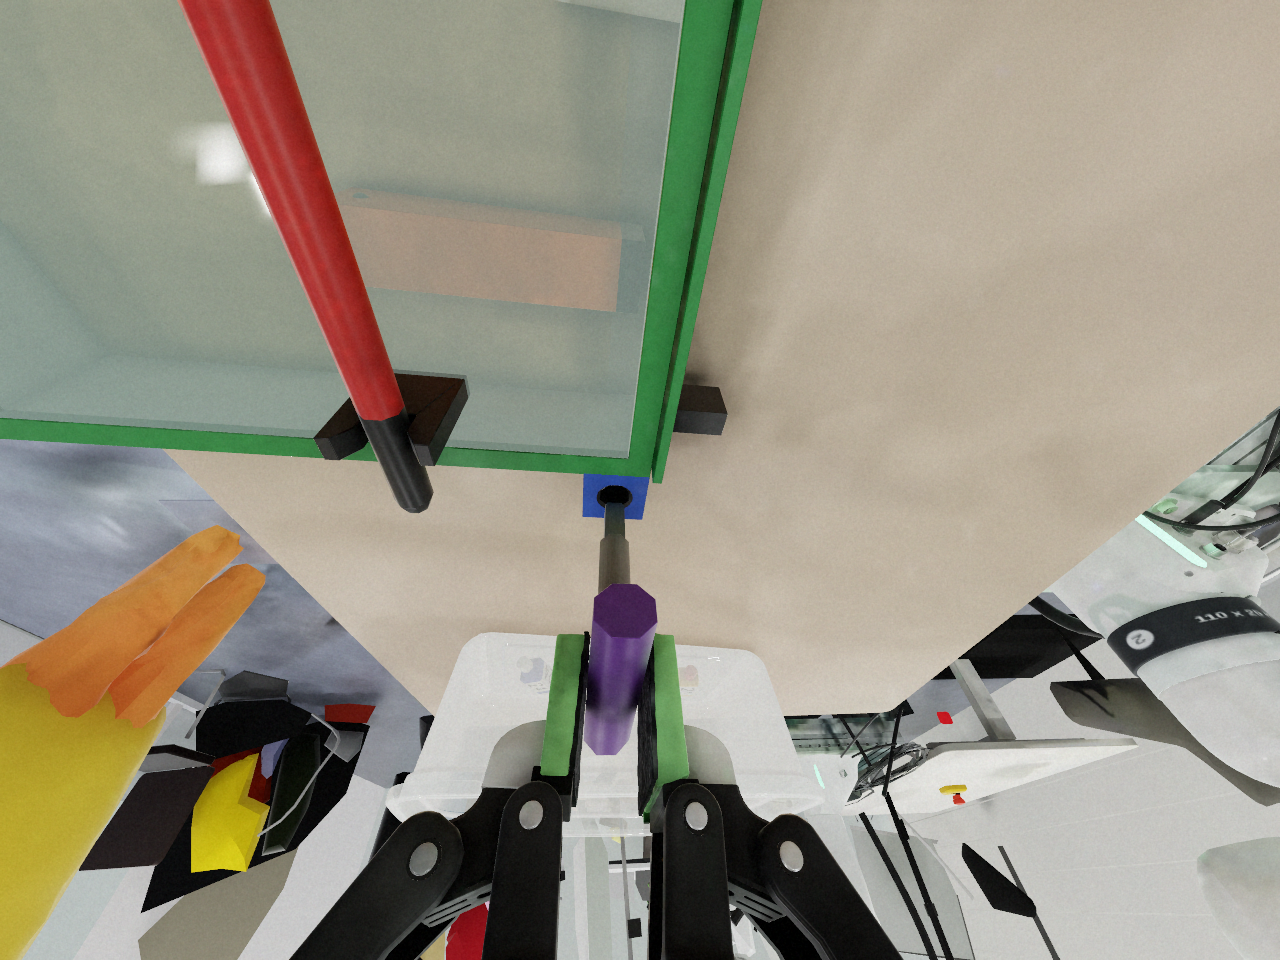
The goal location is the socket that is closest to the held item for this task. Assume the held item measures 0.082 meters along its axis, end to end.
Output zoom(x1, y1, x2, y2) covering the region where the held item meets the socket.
zoom(550, 470, 670, 590)
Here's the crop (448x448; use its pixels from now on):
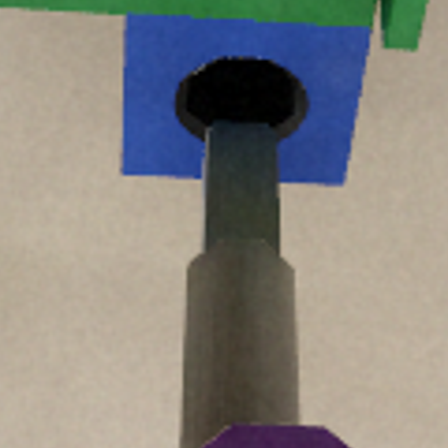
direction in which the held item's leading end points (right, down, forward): [-0.05, -0.61, 0.79]
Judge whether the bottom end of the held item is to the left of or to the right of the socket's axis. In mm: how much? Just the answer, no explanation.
left, 0.2 mm
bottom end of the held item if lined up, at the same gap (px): x=240, y=150
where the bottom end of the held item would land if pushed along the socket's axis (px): x=240, y=94
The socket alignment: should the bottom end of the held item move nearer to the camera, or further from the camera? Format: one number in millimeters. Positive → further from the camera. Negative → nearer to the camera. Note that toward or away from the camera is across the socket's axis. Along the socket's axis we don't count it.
1.7
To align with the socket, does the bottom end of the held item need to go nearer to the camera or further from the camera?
further
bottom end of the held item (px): x=239, y=140
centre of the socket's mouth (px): x=241, y=104
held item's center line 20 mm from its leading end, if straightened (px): x=236, y=280
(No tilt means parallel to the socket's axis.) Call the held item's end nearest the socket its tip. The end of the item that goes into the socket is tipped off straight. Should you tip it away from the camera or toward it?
toward
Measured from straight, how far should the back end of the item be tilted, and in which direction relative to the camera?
6°, away from the camera
